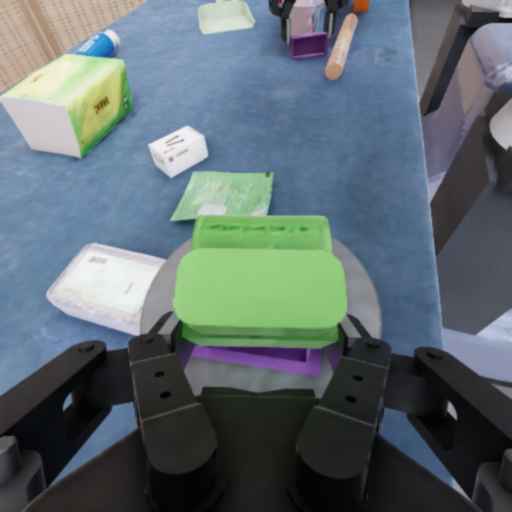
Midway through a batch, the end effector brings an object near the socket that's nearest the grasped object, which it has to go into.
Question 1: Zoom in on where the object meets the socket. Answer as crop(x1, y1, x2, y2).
crop(110, 180, 390, 460)
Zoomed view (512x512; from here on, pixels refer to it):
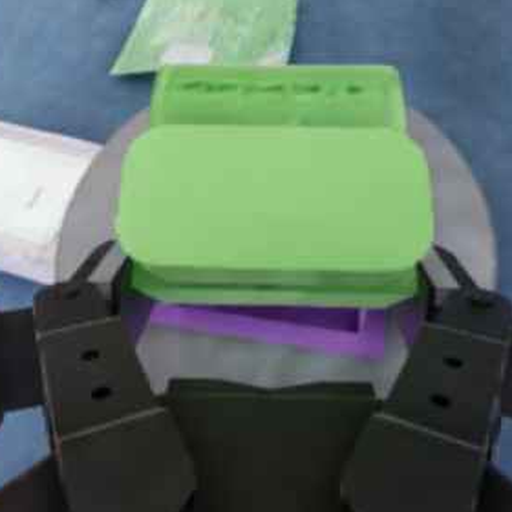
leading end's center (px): [275, 197]
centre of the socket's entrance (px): [270, 220]
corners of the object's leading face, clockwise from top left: [180, 101], [375, 104], [386, 308], [161, 303]
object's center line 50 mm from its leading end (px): [275, 134]
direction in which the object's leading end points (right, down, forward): [0.02, 0.38, 0.93]
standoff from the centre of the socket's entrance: 21.7 mm
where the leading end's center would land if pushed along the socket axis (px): [278, 230]

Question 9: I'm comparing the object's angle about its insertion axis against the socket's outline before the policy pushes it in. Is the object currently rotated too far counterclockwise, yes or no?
Yes.

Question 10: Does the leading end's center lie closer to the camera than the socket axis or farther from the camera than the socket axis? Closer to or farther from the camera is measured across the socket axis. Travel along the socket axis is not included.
closer

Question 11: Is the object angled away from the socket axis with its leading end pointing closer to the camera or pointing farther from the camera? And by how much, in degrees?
farther, 15.1°

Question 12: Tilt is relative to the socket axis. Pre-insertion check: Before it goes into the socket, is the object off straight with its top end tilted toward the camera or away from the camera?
Its top end is tilted 15.1° toward the camera.

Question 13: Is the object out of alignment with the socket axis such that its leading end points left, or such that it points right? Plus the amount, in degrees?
left, 1.3°

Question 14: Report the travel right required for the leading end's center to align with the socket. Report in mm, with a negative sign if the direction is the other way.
-2.3

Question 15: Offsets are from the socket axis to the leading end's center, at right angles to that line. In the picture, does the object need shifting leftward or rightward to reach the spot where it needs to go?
It needs shifting leftward.
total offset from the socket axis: 4.6 mm
